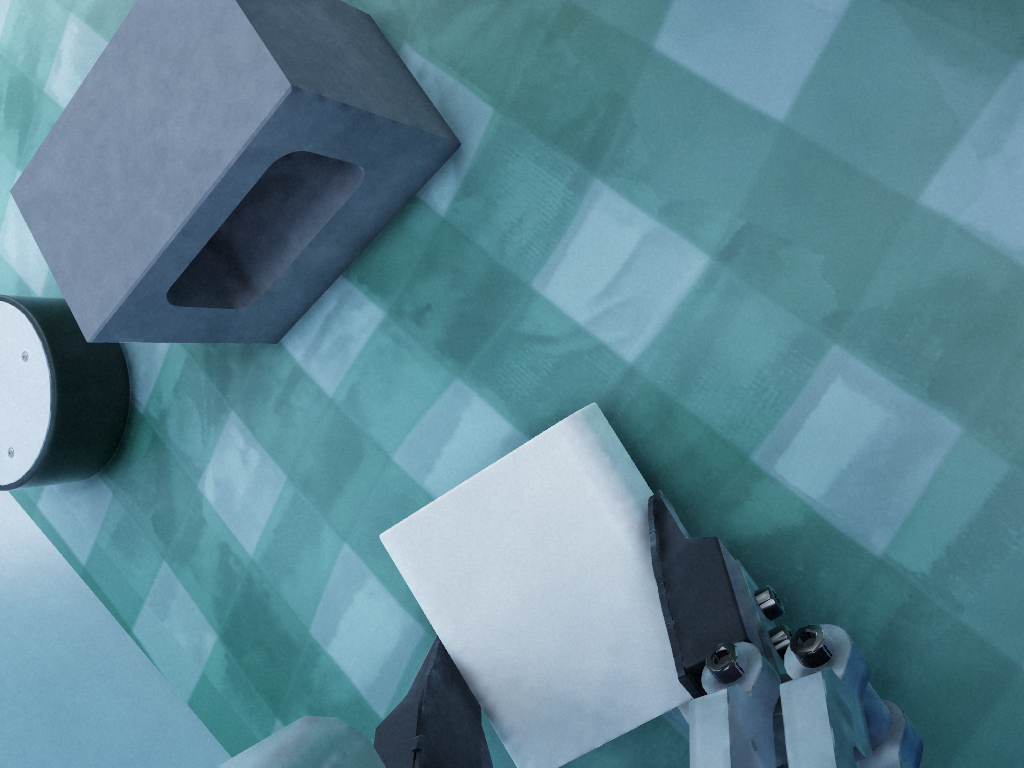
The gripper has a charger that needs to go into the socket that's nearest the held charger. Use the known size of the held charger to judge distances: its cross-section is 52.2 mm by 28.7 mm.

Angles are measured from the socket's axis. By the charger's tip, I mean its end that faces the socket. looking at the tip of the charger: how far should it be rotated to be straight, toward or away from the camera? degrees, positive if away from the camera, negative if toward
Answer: +12°

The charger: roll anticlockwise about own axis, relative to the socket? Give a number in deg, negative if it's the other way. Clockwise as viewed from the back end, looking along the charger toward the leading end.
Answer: -11

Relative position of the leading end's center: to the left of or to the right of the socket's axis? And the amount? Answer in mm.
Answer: right, 15.1 mm

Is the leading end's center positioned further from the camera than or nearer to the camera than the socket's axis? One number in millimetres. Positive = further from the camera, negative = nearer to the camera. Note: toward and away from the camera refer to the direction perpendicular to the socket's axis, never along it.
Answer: -0.6

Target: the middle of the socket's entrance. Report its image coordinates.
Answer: x=266, y=236

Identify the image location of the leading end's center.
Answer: x=488, y=467

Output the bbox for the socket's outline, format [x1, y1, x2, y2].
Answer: [155, 145, 374, 310]

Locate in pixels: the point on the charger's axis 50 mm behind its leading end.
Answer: x=611, y=667

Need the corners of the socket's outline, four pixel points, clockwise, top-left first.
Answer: x=286, y=145, x=374, y=169, x=249, y=310, x=155, y=305

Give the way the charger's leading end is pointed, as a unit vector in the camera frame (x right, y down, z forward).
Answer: [-0.53, -0.85, 0.08]

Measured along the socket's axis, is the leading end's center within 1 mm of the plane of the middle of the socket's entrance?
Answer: no

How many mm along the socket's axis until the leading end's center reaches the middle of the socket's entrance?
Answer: 77.0 mm

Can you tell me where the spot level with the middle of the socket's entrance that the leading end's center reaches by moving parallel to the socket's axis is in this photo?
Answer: x=320, y=203

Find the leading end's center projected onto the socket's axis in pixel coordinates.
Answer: x=429, y=505
